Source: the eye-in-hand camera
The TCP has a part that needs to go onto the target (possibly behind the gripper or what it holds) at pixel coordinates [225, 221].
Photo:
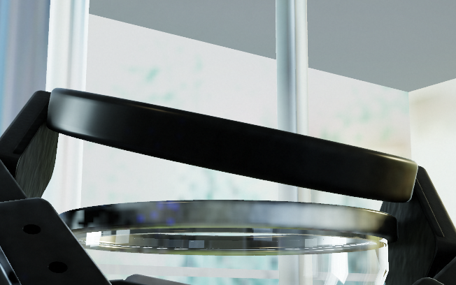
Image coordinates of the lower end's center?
[226, 163]
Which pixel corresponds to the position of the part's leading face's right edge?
[404, 200]
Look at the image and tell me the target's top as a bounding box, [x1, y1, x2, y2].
[55, 199, 397, 236]
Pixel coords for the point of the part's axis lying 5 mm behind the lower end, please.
[230, 142]
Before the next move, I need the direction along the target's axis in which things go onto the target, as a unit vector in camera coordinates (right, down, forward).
[-0.01, 0.98, -0.19]
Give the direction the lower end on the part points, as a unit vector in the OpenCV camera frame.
[-0.20, 0.98, 0.04]
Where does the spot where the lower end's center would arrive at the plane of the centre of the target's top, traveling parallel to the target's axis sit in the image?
[225, 219]
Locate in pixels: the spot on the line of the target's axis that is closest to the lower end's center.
[225, 166]
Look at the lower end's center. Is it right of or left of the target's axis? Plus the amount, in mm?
right, 0.2 mm
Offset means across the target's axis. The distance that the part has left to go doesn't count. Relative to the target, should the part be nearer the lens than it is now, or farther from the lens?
Farther
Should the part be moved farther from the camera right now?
Yes
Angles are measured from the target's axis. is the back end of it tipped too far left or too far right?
right
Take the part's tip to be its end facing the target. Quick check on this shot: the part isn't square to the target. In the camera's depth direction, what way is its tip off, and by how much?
Away from the camera, 13°
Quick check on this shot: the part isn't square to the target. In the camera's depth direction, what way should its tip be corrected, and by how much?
Toward the camera, 13°
